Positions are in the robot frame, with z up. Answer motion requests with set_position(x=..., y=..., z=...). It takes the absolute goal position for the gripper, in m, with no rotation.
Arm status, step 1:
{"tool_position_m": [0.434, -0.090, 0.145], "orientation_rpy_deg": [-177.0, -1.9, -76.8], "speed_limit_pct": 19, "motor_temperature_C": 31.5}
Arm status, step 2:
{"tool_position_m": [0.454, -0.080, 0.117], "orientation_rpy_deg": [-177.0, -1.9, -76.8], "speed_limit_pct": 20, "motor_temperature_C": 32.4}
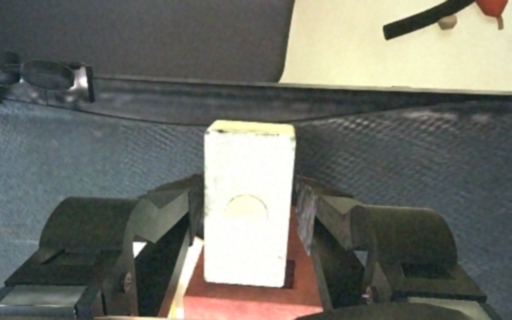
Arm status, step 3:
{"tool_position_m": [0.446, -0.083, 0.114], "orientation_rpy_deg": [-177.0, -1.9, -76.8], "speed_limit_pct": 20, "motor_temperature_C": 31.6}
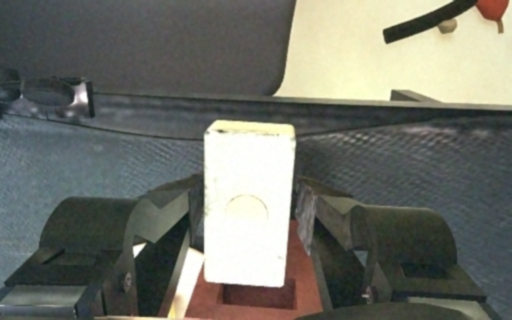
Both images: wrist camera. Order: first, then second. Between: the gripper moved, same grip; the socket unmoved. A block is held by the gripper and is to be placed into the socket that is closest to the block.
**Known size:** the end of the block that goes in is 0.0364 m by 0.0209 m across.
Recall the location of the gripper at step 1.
[0.434, -0.090, 0.145]

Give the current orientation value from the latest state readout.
[-177.0, -1.9, -76.8]

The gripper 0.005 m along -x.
set_position(x=0.441, y=-0.083, z=0.114)
